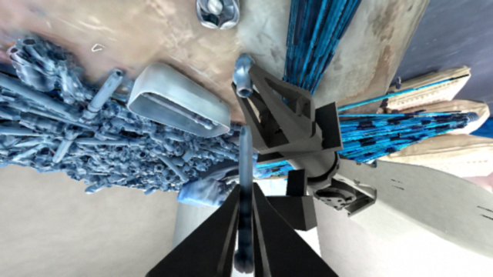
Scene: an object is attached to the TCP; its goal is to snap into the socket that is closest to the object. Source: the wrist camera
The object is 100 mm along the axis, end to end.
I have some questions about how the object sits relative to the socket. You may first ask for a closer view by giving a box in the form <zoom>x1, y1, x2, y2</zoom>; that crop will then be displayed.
<zoom>200, 70, 320, 190</zoom>
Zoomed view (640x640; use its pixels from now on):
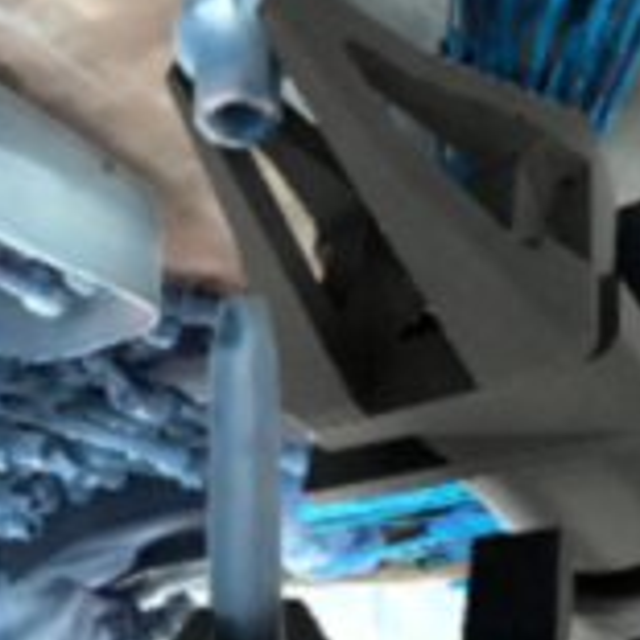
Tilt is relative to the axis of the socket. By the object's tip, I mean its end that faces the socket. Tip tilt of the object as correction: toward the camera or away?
As correction, the tip should be tilted 8.2° away from the camera.
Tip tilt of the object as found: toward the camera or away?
As found, the tip is tilted 8.2° toward the camera.
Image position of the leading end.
(243, 301)
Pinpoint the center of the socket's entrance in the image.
(238, 122)
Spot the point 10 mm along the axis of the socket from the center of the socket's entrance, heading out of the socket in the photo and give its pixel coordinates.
(239, 171)
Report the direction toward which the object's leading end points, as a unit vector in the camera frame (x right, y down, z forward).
[-0.01, -0.98, 0.22]
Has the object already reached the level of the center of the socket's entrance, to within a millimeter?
No
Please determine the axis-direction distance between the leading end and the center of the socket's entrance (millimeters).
34.3 mm
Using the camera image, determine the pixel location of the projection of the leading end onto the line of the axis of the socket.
(240, 302)
